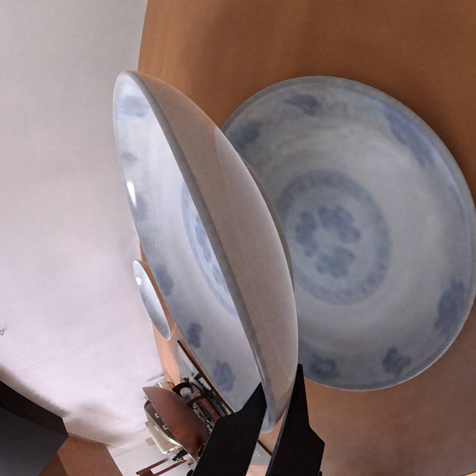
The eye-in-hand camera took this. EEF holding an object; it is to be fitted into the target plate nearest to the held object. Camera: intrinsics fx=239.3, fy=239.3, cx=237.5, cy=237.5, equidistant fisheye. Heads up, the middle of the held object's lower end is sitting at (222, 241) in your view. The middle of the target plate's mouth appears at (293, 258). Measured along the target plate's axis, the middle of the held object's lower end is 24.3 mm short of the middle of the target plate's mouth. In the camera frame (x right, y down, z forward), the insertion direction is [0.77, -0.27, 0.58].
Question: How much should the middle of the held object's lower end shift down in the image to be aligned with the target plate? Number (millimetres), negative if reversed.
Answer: 26.4
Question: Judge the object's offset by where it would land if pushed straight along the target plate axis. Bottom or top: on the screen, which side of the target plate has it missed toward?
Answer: top
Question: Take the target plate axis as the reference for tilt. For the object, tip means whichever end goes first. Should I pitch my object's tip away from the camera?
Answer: Yes.
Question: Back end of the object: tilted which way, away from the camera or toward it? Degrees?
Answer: Away from the camera, 10°
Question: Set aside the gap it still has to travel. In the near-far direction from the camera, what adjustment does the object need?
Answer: Move it nearer the camera.
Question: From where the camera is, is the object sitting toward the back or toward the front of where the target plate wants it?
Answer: back
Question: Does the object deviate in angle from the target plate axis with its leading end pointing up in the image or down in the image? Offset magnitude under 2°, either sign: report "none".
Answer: none
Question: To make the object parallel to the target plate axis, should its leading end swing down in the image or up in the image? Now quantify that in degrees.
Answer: Down, 1°
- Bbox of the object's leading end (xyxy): [181, 134, 295, 334]
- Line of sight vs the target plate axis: 44°
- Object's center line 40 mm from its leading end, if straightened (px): (163, 261)
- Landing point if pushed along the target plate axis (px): (250, 231)
